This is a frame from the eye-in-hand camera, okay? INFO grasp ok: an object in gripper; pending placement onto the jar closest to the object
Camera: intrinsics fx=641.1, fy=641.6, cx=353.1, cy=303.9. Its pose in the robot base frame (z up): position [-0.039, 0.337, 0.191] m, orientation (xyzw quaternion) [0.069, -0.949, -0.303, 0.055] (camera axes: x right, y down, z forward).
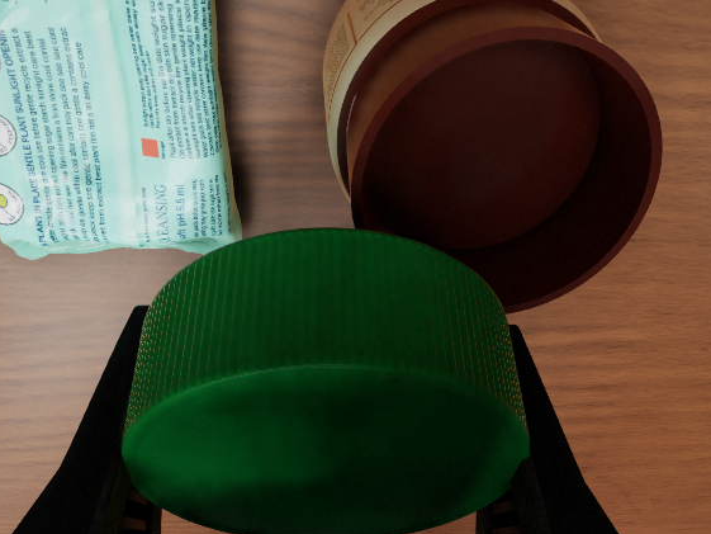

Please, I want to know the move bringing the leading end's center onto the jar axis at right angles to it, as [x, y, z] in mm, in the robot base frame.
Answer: [-29.9, -30.8, 0.0]

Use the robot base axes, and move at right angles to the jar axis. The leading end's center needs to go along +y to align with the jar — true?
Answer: no

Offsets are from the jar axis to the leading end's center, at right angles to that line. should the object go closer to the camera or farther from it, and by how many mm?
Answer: closer to the camera, 15.3 mm

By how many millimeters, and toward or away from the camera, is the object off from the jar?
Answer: 15.3 mm away from the camera.

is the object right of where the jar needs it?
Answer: no

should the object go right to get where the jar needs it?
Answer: yes

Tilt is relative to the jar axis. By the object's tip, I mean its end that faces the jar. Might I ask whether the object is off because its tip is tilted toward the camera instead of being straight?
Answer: Yes

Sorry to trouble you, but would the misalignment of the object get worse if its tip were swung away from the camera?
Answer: No

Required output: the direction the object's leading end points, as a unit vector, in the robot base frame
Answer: [0.01, -0.27, -0.96]

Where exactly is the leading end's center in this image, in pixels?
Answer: [327, 354]

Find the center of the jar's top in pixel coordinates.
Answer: [505, 191]

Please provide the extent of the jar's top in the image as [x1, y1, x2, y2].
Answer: [349, 26, 663, 316]

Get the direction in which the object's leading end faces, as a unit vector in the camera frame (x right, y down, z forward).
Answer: [-0.03, -0.78, 0.63]

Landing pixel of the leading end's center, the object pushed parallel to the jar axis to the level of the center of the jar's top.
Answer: [325, 308]
